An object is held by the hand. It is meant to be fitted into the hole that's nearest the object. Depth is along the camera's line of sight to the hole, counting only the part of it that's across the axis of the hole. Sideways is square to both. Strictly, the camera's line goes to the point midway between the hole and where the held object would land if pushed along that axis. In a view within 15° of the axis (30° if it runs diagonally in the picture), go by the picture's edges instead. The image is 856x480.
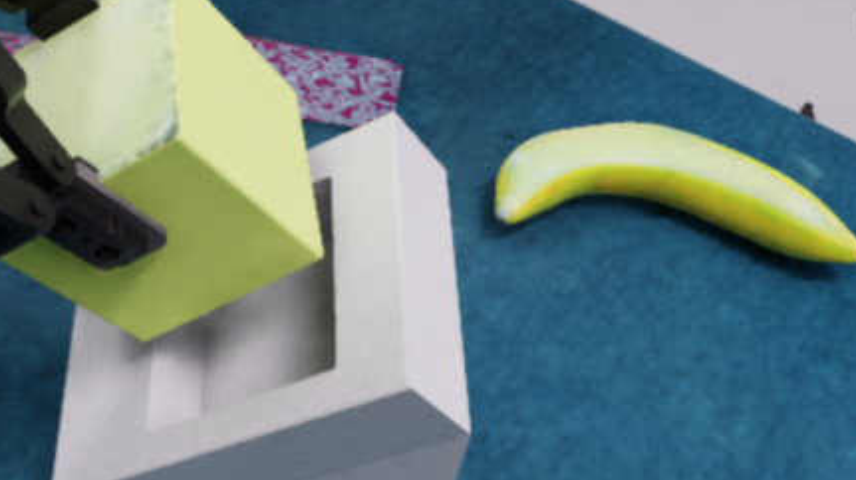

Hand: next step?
Swing the object's back end 3 degrees to the far side, pivoting on its leading end. Roll it 6 degrees clockwise, as seen from its back end. Move the object 19.0 mm toward the bottom of the picture and 23.5 mm to the near side. Then push it straight in.

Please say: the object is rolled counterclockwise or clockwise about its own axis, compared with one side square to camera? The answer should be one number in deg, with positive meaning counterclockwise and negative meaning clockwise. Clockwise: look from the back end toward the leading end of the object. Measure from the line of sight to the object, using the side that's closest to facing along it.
-35
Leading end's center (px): (223, 215)
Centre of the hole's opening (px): (240, 302)
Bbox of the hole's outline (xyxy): [145, 175, 336, 432]
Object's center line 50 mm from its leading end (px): (121, 135)
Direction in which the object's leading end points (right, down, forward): [0.49, 0.40, 0.77]
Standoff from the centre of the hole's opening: 8.7 mm
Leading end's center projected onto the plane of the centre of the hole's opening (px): (239, 228)
